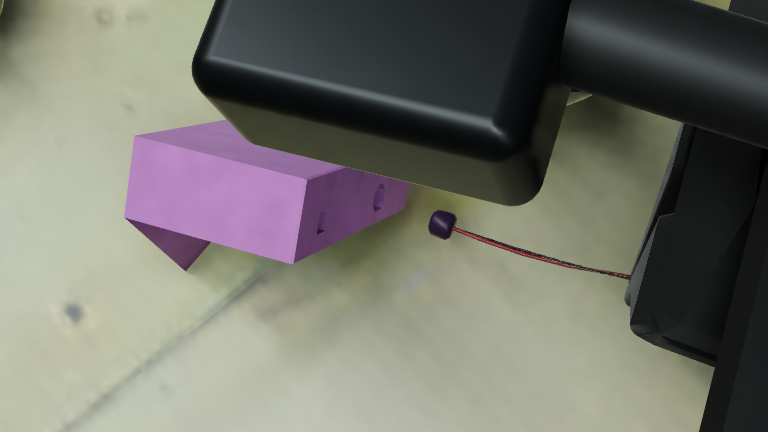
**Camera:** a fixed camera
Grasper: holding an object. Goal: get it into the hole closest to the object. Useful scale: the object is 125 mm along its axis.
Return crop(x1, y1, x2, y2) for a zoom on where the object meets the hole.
crop(320, 40, 570, 290)
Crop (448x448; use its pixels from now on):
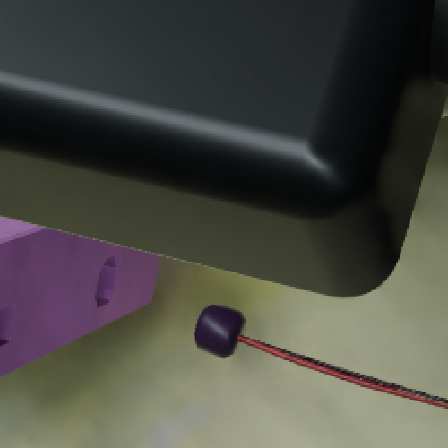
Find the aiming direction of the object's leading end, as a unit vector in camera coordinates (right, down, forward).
[-0.92, -0.31, 0.25]
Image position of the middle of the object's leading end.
x=200, y=325
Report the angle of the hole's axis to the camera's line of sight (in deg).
73 degrees
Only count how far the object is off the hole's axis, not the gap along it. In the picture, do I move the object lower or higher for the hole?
Move it higher in the picture.
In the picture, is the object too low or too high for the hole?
It's too low in the picture.
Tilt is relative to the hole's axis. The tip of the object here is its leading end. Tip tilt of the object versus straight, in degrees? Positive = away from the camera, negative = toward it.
-3°
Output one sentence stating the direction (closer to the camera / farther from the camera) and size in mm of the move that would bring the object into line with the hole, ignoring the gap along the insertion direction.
Move it 1 mm farther from the camera.
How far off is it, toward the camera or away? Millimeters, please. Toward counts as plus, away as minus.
+1 mm
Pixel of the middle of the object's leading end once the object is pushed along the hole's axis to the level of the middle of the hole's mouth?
x=99, y=299
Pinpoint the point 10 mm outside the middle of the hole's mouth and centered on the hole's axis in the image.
x=179, y=299
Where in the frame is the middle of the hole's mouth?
x=106, y=281
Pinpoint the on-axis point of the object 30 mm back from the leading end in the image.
x=426, y=400
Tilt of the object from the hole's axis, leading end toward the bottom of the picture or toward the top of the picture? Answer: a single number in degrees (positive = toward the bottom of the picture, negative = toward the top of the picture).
-4
